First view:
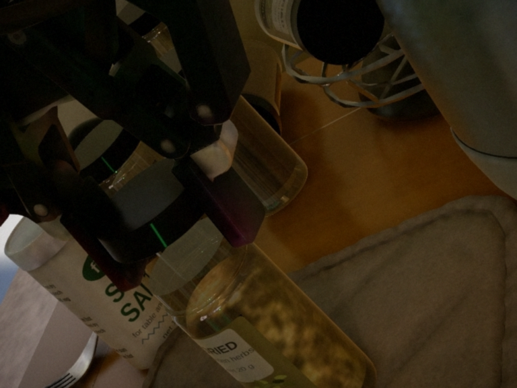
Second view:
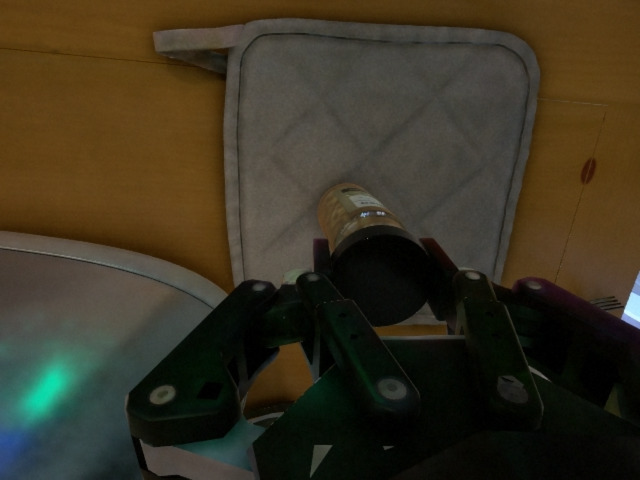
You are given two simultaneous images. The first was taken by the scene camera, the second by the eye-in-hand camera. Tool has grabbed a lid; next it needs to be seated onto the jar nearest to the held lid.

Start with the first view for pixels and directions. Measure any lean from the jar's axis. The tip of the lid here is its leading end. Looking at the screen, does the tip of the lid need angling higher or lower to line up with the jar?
Higher
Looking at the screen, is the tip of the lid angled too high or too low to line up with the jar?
Too low
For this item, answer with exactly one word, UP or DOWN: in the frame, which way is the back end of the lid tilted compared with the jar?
UP
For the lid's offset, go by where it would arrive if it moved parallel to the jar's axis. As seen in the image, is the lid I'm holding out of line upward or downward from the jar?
upward
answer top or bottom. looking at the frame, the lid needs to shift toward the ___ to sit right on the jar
bottom
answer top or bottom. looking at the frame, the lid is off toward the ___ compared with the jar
top
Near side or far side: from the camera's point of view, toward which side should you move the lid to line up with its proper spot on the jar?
Far side
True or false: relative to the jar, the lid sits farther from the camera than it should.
False
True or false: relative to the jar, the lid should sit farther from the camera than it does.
True
